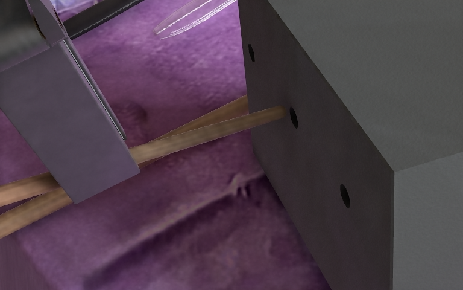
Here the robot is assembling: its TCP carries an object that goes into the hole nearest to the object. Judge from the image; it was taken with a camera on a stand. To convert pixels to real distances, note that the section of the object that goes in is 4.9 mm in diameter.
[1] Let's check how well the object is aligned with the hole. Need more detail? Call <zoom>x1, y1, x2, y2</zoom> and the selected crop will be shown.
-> <zoom>210, 40, 330, 160</zoom>
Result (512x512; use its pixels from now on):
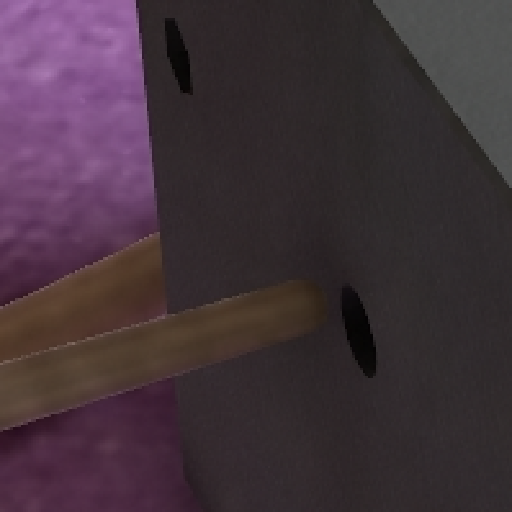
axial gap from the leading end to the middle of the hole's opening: 1.9 mm
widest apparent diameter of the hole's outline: 97 px
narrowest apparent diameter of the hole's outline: 25 px
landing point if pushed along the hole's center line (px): [347, 293]

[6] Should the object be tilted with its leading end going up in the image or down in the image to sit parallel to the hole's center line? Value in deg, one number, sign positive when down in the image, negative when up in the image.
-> +1.2
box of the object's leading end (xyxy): [313, 274, 334, 325]
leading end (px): [323, 299]
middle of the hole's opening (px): [358, 331]
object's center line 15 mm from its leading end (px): [133, 357]

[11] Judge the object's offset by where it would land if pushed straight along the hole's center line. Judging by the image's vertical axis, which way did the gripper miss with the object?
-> Up

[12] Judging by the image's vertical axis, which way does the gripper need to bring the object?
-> Down
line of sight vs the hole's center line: 75.1°
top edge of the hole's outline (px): [345, 283]

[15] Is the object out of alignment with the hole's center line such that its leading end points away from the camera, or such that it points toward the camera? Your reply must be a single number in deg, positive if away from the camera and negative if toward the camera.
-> +0.6
